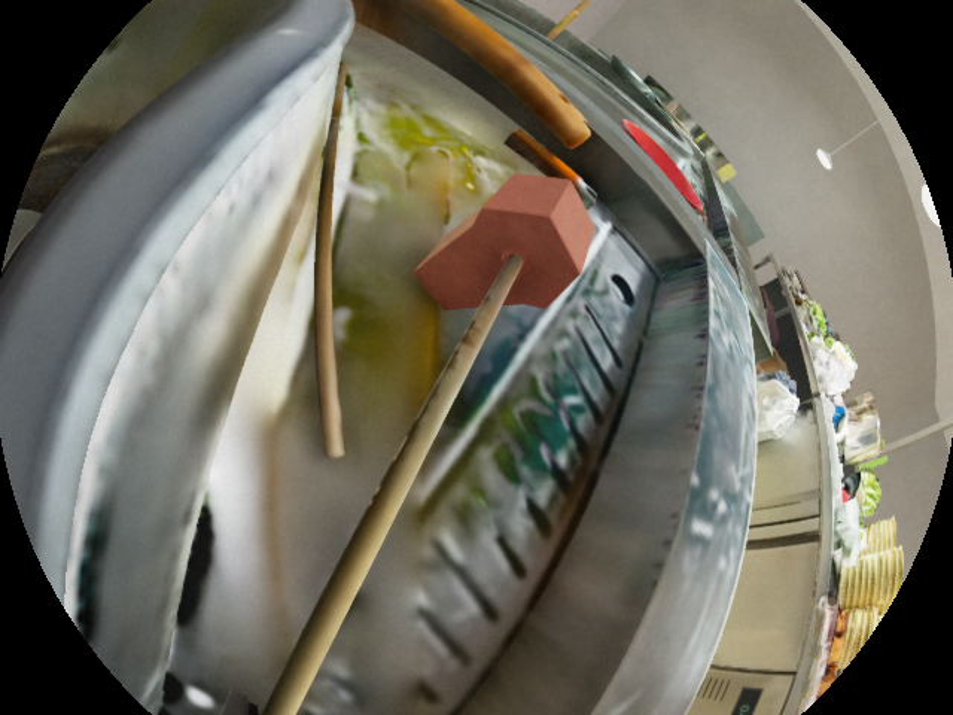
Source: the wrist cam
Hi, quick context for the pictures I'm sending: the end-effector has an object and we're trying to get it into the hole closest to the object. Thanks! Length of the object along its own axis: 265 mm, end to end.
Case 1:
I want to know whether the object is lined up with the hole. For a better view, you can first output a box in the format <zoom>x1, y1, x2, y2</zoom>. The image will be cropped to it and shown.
<zoom>440, 180, 590, 330</zoom>
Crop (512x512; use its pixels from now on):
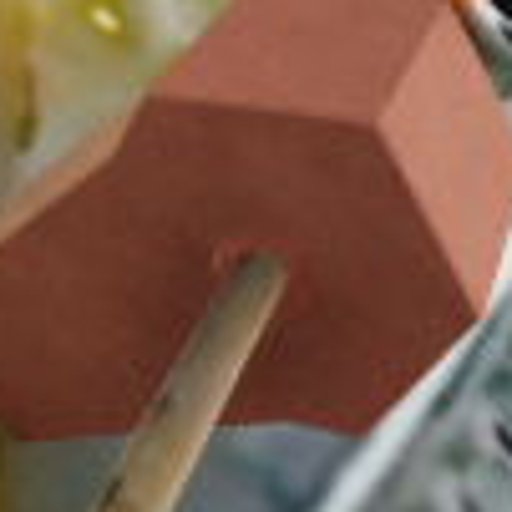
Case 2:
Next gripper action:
It's lined up and straight, so push it straight in.
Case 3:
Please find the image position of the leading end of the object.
(263, 266)
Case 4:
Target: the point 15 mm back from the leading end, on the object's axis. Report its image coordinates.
(205, 373)
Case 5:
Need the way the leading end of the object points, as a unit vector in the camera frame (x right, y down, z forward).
[0.38, -0.75, 0.54]
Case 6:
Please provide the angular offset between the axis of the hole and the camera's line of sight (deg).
39
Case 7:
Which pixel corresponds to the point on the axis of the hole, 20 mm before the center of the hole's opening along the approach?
(179, 420)
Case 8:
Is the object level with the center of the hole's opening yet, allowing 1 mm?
Yes
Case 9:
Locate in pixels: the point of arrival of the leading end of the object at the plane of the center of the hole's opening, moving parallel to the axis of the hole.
(265, 263)
